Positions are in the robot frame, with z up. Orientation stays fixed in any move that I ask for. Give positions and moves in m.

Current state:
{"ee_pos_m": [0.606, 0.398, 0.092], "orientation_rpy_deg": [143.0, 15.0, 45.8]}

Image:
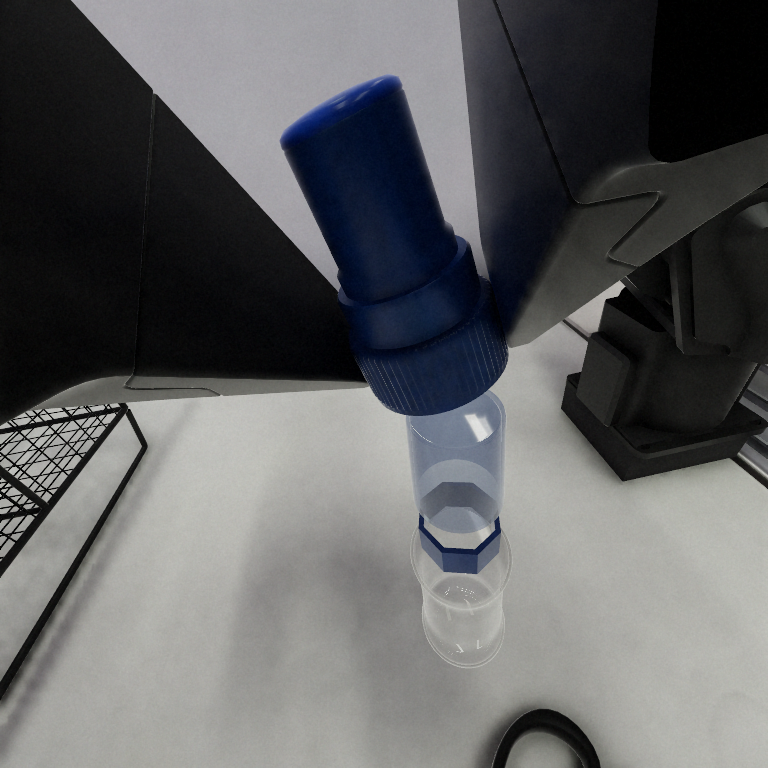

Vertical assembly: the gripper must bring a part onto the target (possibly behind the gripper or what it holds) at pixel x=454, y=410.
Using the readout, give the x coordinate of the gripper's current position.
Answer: 0.606 m

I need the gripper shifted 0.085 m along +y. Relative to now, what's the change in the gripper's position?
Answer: [0.000, 0.085, 0.000]

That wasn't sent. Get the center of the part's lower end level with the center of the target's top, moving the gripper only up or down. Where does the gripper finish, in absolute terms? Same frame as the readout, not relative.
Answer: [0.606, 0.398, 0.084]
